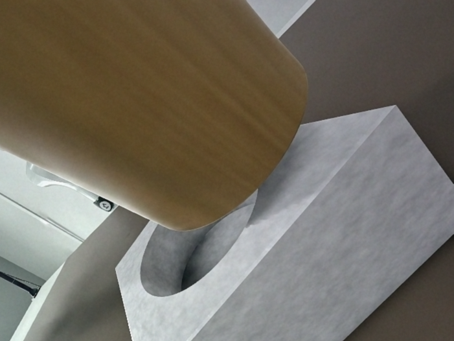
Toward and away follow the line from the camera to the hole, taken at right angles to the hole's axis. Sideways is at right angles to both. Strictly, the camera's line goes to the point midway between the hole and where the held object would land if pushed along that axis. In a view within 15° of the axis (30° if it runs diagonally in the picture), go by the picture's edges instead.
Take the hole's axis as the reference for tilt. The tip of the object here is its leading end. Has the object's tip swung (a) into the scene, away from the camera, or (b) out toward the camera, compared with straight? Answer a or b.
a
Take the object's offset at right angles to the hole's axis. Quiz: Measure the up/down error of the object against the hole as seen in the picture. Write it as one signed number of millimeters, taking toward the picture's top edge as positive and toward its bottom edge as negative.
+35 mm
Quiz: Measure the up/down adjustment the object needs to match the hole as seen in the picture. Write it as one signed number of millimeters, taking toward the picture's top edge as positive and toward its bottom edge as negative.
-35 mm
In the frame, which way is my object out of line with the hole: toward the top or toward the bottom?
top
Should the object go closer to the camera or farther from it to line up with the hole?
Farther
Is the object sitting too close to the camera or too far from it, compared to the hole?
Too close
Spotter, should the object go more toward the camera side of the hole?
No
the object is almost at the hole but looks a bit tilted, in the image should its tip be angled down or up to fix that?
its tip should be angled down.
